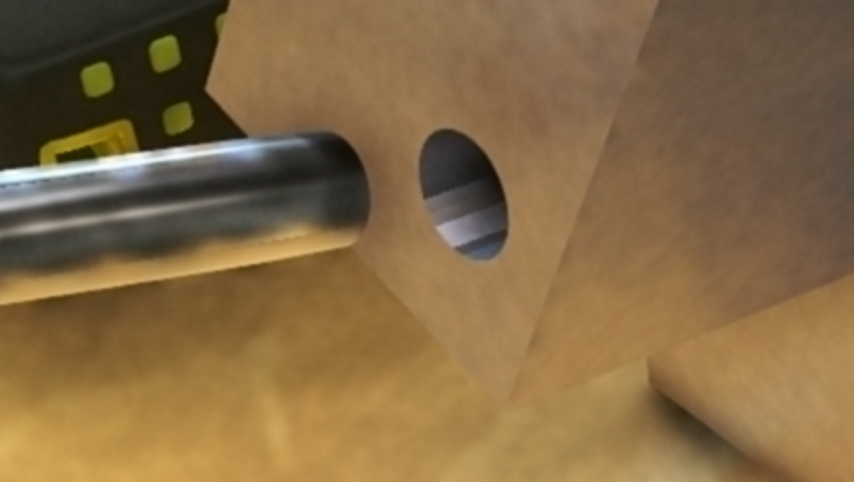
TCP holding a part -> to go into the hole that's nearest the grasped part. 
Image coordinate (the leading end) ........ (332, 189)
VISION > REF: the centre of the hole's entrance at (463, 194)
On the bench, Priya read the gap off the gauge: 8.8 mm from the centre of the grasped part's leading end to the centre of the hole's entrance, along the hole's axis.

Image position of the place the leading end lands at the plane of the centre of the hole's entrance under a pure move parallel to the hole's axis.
(432, 154)

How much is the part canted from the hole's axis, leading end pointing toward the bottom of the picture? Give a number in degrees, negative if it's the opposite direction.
9.3

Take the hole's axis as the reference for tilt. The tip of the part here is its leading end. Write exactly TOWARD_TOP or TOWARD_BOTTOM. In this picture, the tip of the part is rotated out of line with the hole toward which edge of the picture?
TOWARD_BOTTOM

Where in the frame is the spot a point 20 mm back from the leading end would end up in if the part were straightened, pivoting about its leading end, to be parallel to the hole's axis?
(90, 274)

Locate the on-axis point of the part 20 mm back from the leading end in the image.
(90, 219)

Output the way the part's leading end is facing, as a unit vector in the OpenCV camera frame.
[0.77, -0.12, 0.62]

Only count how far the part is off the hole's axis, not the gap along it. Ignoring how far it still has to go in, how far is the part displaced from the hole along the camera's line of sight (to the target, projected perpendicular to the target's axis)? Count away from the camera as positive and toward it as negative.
+1.8 mm

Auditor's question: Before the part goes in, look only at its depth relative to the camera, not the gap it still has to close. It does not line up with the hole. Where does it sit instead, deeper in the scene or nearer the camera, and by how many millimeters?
Deeper in the scene, 1.8 mm

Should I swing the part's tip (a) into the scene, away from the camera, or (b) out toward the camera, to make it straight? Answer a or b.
b
